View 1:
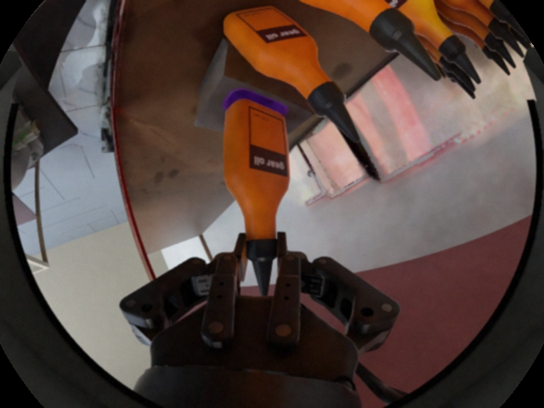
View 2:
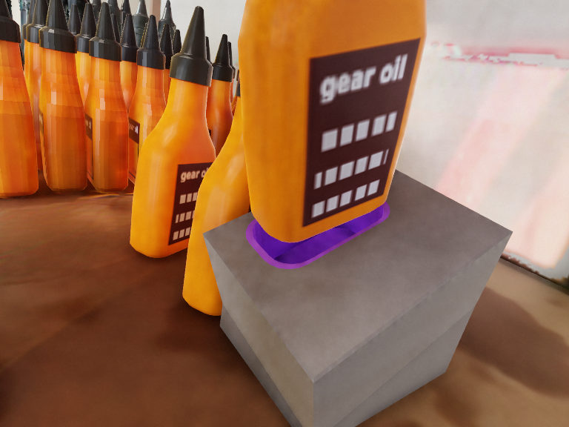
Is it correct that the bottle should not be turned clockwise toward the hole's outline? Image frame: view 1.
Yes
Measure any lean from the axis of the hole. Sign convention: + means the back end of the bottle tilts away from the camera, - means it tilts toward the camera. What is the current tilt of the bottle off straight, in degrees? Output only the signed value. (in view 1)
+3.5
